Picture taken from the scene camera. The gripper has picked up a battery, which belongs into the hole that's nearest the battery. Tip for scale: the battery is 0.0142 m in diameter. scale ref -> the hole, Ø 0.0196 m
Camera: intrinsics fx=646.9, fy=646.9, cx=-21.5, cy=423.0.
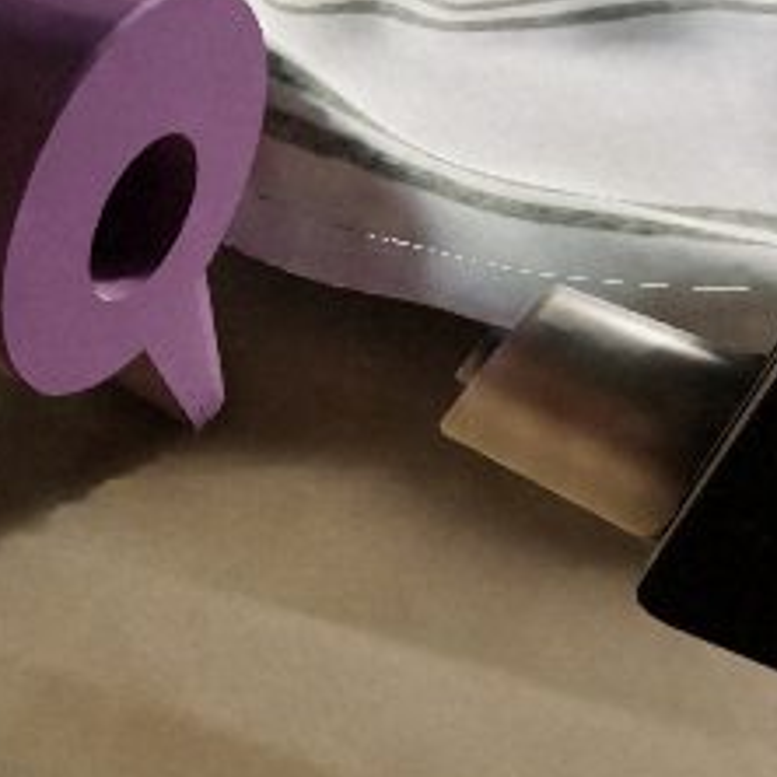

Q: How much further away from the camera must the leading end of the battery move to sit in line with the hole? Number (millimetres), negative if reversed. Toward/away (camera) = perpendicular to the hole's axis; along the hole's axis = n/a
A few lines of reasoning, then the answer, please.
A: Leading end at (474, 350), hole at (145, 222)
Gap along the axis ≈ 34.9 mm
Pushed straight in, it lands at (144, 207)
Its miss has a component of 6.5 px toward the camera
Scale that way ≈ 4.15 px/mm
Offset = 6.5 / 4.15 = 1.6 mm
=> 1.6
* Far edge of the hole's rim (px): (178, 236)
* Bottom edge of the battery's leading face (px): (423, 417)
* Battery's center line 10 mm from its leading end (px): (610, 413)
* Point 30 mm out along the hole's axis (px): (408, 340)
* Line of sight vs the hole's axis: 62°
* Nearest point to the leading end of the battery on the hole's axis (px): (465, 365)
